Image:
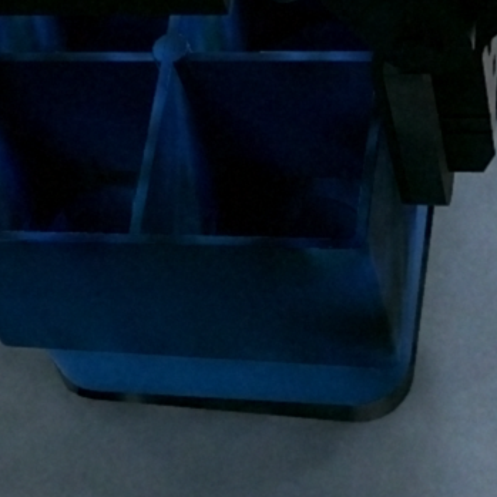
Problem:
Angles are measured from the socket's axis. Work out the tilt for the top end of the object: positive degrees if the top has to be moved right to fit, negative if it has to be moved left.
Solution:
+4°
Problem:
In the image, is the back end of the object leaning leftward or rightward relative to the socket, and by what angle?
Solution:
Leftward, 4°
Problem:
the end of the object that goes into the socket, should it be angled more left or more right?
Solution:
left
